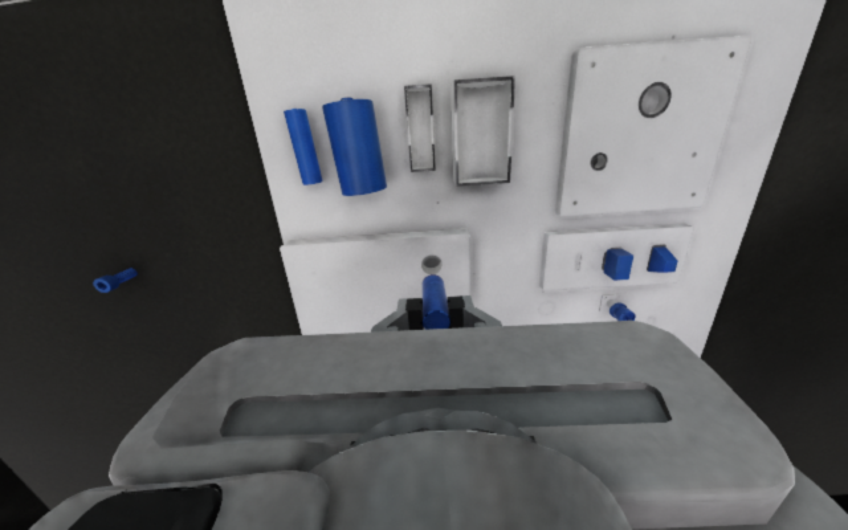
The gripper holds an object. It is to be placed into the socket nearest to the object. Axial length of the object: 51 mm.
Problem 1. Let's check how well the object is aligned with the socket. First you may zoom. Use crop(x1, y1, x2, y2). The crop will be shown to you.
crop(370, 220, 510, 360)
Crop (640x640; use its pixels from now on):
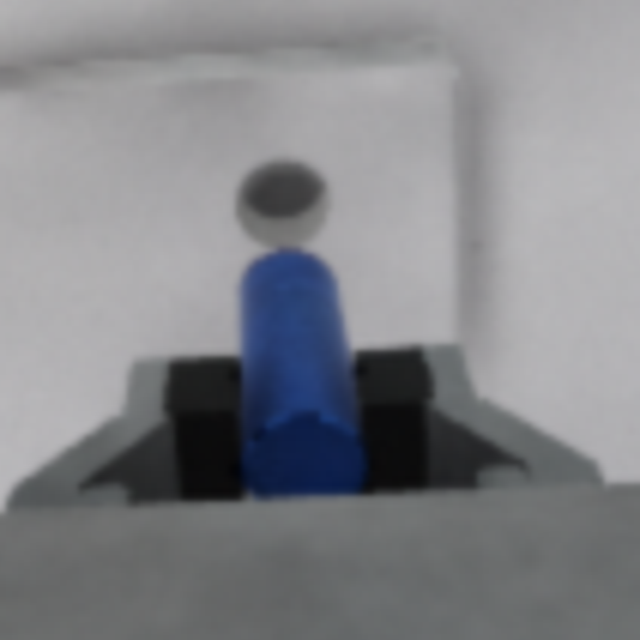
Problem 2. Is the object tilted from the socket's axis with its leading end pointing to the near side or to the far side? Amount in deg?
Far side, 1°
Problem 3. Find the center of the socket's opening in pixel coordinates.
[282, 205]
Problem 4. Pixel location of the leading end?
[288, 292]
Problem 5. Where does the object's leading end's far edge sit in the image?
[292, 337]
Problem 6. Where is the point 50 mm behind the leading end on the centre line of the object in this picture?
[304, 465]
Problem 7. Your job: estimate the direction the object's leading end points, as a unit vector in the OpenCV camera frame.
[-0.01, -0.37, 0.93]
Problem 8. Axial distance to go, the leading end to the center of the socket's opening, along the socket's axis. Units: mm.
Hard to tell from this far: roughly 20 to 45 mm. A closer look would help.
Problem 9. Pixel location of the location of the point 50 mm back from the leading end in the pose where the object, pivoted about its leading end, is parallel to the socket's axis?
[303, 468]
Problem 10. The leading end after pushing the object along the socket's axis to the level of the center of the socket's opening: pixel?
[282, 215]
